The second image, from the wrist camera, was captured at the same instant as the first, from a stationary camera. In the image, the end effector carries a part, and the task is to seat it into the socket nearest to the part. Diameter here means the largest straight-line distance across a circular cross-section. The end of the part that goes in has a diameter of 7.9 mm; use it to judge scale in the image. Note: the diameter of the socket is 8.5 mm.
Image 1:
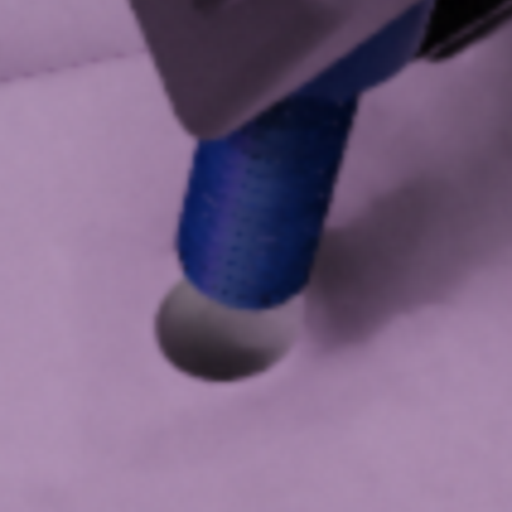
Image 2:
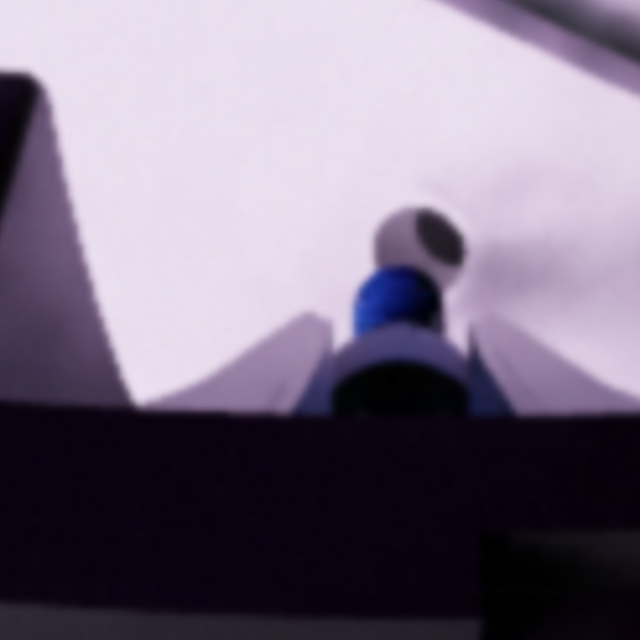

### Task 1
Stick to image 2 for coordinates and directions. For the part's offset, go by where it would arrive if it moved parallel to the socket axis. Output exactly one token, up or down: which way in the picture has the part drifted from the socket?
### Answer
down
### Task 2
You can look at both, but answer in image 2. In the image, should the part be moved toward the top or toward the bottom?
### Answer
Top
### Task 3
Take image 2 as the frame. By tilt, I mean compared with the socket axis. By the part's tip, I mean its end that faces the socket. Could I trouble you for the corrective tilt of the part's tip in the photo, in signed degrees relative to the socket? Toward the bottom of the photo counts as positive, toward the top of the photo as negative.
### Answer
+7.2°
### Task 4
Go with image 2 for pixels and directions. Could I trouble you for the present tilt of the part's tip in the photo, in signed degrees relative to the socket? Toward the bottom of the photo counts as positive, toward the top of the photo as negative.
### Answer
-7.2°
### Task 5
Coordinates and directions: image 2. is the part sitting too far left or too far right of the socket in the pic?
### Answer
too far right
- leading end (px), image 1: (242, 255)
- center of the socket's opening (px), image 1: (229, 317)
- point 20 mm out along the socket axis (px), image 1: (170, 105)
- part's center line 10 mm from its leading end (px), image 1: (272, 139)
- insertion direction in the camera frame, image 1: [0.21, 0.59, 0.78]
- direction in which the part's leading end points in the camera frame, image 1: [-0.10, 0.63, 0.77]
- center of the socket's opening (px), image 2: (419, 252)
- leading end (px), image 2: (399, 304)
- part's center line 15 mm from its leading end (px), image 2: (399, 369)
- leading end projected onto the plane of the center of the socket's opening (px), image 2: (426, 283)
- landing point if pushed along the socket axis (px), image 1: (265, 343)
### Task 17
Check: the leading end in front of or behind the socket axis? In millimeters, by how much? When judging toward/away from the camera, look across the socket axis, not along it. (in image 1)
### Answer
2.5 mm in front
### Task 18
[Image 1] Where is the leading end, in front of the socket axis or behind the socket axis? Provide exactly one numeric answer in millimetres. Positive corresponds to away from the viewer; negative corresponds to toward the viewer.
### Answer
-2.5
